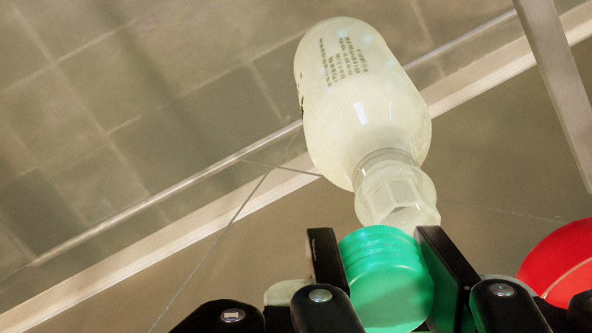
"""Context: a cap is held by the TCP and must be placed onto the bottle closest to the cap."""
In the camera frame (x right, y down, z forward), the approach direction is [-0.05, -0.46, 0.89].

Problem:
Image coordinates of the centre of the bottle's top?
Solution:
(406, 230)
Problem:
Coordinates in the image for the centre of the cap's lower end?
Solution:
(375, 261)
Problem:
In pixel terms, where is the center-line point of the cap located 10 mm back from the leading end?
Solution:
(381, 285)
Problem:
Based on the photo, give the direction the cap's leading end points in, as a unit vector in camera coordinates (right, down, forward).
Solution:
[-0.05, -0.48, 0.88]
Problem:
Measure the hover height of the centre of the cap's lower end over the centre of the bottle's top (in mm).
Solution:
7.9
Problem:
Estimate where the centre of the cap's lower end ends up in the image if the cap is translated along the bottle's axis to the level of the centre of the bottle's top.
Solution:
(370, 245)
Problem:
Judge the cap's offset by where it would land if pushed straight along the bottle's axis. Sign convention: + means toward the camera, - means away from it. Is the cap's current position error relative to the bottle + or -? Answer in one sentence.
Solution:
The error is -.
